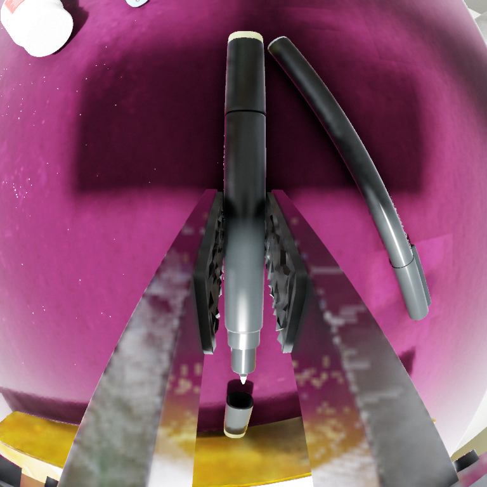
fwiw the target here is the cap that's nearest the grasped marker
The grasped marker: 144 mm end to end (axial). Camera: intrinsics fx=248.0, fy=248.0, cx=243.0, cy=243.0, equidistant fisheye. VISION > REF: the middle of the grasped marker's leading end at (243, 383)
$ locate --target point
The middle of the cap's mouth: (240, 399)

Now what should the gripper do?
Tilt the grasped marker's back end 7° right, pivoting on its leading end. Move the grasped marker 6.8 mm to the far side. Then slide it straight in.
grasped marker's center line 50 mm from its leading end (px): (244, 273)
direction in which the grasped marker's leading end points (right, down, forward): [-0.01, 0.99, 0.13]
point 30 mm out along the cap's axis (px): (248, 352)
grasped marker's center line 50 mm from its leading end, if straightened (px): (260, 275)
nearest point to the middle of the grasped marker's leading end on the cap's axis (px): (244, 373)
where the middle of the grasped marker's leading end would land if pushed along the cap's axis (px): (238, 408)
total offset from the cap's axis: 6.8 mm
